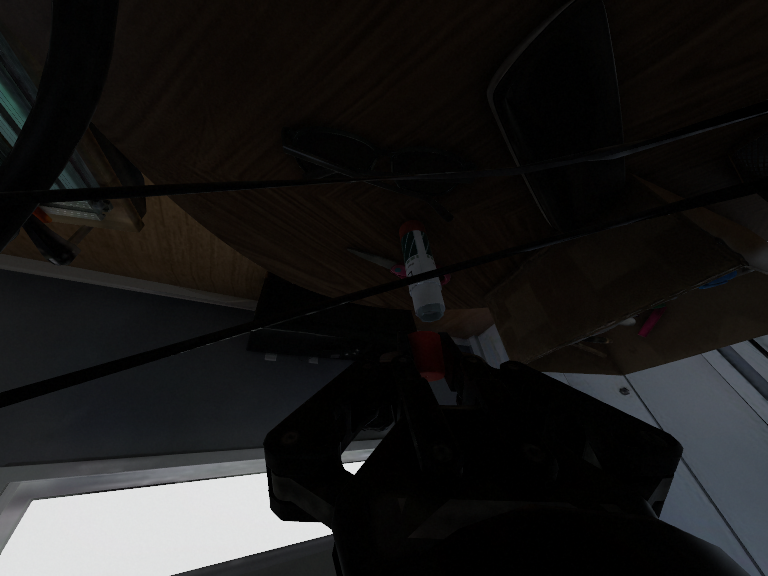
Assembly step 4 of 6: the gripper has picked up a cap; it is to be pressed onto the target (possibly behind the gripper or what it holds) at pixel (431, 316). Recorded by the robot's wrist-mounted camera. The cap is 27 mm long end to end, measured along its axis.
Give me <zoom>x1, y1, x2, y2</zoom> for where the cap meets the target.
<zoom>370, 290, 470, 390</zoom>
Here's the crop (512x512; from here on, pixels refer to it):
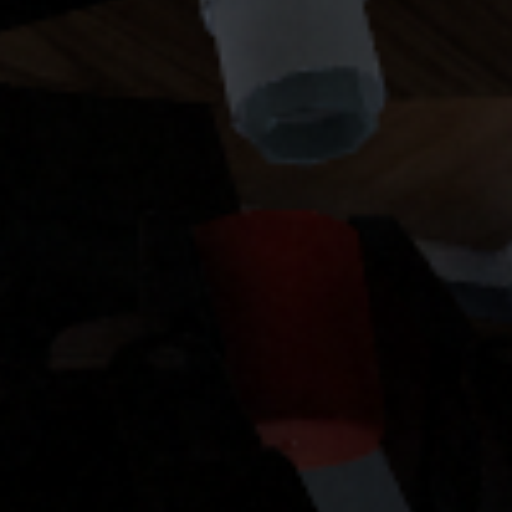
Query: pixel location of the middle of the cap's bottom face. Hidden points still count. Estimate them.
[266, 250]
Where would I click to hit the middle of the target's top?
[314, 135]
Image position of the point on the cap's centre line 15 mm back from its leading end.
[277, 356]
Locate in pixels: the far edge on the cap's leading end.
[275, 286]
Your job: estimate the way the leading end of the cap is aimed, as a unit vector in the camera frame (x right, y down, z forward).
[0.00, -0.81, 0.59]
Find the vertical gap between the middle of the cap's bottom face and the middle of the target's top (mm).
18.2
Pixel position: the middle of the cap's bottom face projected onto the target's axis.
[339, 247]
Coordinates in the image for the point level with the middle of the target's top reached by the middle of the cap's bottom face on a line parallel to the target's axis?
[244, 136]
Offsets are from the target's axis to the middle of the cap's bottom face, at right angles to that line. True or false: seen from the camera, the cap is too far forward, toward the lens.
True
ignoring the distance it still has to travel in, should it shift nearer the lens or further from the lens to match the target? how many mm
further from the lens, 3.5 mm
